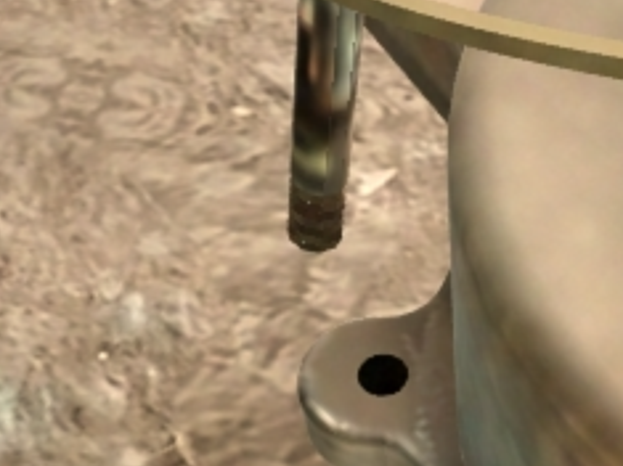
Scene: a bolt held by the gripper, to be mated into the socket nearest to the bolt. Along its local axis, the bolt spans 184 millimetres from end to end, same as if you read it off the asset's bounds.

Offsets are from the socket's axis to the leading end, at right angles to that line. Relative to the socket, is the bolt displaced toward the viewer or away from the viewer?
Toward the viewer

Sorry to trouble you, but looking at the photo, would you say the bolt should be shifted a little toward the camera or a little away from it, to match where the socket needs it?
away

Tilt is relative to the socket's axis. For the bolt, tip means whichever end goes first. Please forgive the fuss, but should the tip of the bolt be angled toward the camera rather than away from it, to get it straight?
No

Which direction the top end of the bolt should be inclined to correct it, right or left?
It should be inclined to the left.

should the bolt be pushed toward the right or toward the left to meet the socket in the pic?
toward the right

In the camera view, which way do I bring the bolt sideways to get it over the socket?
To the right
